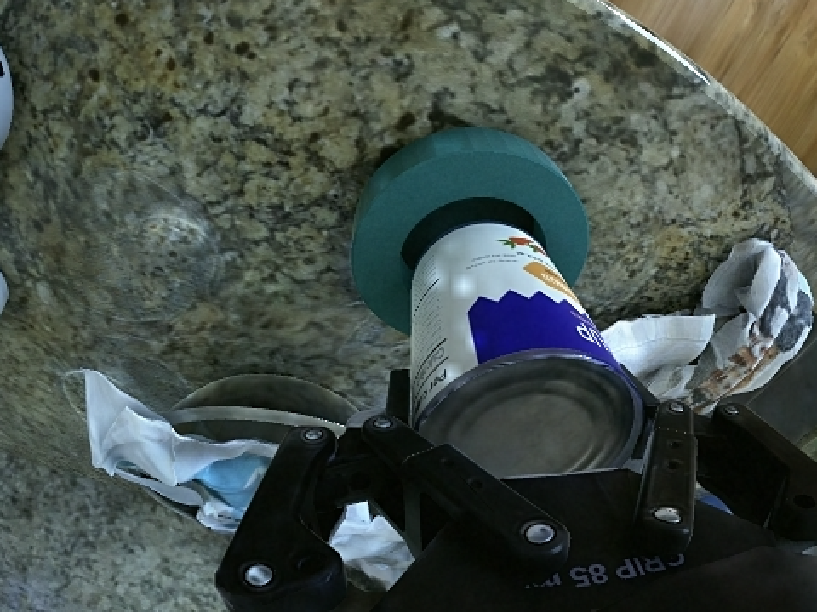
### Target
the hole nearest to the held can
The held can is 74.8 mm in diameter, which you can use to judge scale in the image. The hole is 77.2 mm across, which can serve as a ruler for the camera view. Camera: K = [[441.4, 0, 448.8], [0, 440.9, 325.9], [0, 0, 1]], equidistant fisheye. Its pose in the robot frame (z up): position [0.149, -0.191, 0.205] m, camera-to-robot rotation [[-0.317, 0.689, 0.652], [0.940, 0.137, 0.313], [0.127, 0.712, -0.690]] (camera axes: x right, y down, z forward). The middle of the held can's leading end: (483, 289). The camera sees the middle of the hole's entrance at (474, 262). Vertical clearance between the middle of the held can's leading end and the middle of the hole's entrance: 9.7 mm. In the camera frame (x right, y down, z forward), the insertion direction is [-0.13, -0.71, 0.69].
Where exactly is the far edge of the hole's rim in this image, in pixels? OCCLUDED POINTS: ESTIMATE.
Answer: (488, 313)
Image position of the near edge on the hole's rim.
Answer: (456, 200)
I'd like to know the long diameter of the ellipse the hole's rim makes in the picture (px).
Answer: 149 px
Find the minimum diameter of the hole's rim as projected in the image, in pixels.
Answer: 117 px
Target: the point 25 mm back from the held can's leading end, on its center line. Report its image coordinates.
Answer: (490, 313)
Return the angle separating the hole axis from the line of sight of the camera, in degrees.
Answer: 39°
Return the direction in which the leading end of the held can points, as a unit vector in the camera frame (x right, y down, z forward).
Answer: [-0.07, -0.52, 0.85]
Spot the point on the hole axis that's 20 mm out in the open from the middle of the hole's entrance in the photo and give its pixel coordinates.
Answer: (481, 287)
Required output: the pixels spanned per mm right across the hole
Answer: 1.9
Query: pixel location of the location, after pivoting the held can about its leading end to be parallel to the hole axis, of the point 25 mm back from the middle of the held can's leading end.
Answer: (493, 323)
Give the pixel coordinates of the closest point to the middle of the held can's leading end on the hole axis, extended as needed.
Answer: (477, 274)
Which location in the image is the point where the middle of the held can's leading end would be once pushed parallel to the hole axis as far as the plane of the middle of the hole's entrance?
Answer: (480, 277)
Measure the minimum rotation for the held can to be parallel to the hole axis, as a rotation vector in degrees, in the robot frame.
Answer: [-8, 13, 0]
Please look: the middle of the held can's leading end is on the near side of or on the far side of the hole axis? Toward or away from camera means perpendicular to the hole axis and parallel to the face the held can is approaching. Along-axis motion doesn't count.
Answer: Far side
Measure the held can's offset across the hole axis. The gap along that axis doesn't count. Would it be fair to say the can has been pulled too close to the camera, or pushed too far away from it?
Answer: pushed
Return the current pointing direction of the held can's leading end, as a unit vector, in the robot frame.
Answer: [0.22, 0.13, -0.97]
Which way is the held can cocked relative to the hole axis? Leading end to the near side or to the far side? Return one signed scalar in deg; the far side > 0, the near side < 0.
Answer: 15
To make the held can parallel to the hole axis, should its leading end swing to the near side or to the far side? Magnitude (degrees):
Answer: Near side, 15°
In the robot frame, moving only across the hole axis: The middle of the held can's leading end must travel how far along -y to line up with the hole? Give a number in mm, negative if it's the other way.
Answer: 6.5
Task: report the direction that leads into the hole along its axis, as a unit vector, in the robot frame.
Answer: [0.00, 0.00, -1.00]
